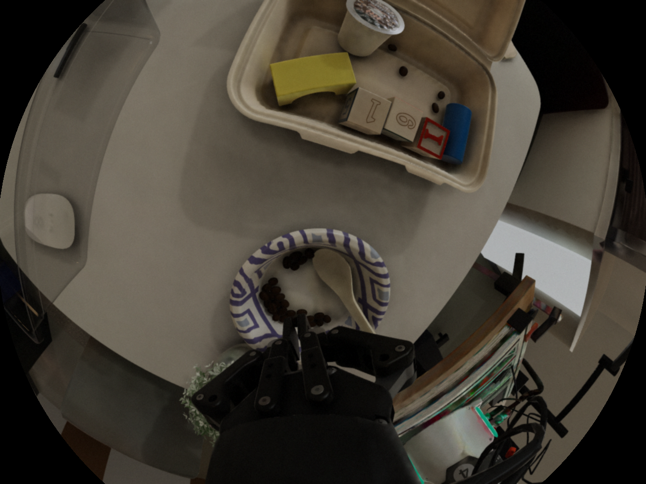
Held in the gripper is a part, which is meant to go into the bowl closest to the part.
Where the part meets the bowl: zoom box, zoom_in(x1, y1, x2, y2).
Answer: zoom_in(190, 150, 460, 420)
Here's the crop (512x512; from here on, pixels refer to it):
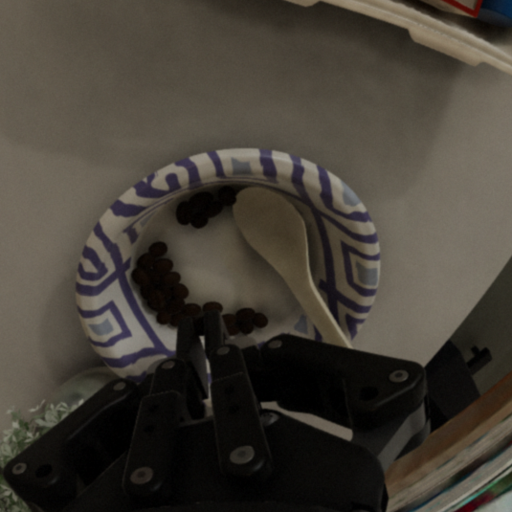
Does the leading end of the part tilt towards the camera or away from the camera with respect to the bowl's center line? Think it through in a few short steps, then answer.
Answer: If it were straight, the part would be seen about 39° from end-on
It's seen about 23° from end-on
Its rear end leans 39 - 23 = 16° towards the camera, so its leading end points away from the camera
Answer: away
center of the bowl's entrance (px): (237, 306)
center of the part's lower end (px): (202, 324)
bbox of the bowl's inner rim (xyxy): [94, 174, 365, 398]
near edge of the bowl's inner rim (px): (211, 175)
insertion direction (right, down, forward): [-0.21, -0.32, 0.93]
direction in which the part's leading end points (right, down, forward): [-0.18, -0.05, 0.98]
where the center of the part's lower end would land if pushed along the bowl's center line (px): (200, 315)
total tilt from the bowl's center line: 16 degrees
